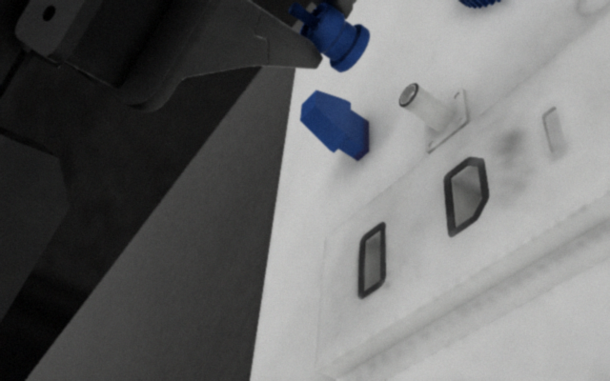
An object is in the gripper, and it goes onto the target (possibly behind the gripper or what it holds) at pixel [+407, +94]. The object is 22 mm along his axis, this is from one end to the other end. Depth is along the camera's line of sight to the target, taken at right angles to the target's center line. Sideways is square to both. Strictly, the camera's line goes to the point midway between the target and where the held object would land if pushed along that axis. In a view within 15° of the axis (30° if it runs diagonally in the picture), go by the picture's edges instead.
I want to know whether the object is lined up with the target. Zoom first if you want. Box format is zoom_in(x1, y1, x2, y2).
zoom_in(200, 0, 470, 270)
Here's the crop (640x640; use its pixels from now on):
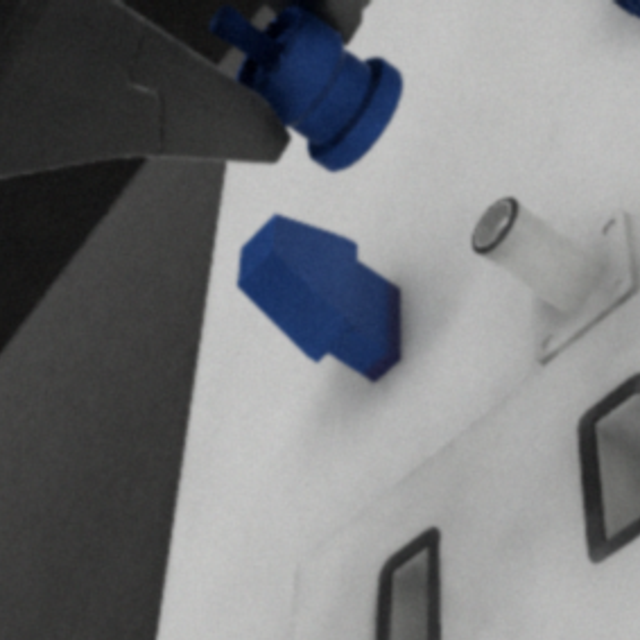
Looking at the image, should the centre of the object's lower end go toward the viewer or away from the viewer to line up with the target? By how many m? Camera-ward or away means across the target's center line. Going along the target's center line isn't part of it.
0.0075 m away
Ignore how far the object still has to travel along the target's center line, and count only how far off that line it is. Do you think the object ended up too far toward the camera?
Yes
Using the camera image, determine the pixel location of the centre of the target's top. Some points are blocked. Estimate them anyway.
[492, 224]
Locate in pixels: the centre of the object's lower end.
[365, 122]
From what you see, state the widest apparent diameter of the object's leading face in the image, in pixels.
123
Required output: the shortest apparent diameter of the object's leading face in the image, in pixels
42
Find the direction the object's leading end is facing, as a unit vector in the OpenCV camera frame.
[0.79, 0.47, 0.40]
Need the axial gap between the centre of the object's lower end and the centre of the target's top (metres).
0.0250
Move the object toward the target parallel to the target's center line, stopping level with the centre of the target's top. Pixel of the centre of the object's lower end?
[519, 231]
